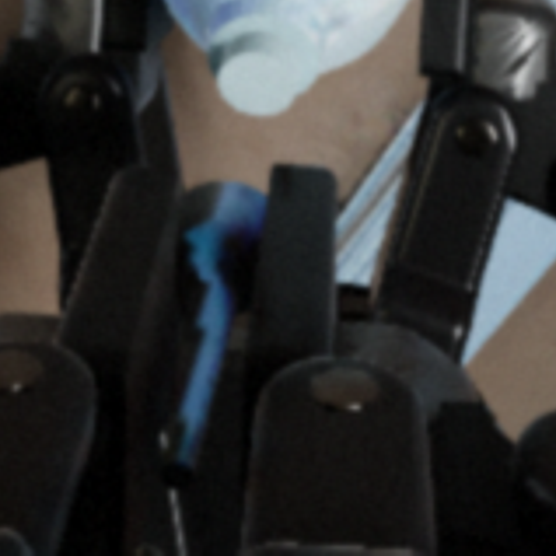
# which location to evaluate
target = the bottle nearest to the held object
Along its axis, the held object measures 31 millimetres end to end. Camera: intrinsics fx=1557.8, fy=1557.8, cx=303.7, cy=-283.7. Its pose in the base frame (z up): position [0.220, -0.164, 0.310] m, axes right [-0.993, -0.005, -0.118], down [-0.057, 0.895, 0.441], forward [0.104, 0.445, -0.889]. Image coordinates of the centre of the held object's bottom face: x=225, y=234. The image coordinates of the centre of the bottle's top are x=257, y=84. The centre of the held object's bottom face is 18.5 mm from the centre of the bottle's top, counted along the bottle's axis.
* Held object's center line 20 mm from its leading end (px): x=196, y=373
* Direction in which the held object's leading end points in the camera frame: [0.09, -0.32, 0.94]
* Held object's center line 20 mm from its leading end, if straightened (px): x=190, y=395
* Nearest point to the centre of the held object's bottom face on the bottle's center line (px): x=230, y=202
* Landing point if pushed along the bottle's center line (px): x=252, y=114
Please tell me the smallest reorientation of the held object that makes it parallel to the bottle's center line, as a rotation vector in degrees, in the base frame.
[-8, 2, 0]
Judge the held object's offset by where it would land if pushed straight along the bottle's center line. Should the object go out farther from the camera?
No
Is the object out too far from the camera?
Yes
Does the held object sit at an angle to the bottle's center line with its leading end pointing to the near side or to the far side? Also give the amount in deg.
8 degrees to the far side
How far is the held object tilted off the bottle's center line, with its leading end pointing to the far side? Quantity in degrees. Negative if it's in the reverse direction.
8
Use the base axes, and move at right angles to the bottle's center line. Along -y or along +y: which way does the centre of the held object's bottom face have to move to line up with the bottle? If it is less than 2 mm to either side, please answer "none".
-y
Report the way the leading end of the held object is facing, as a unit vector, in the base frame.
[0.03, 0.13, -0.99]
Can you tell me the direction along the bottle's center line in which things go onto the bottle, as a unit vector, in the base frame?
[0.00, 0.00, -1.00]
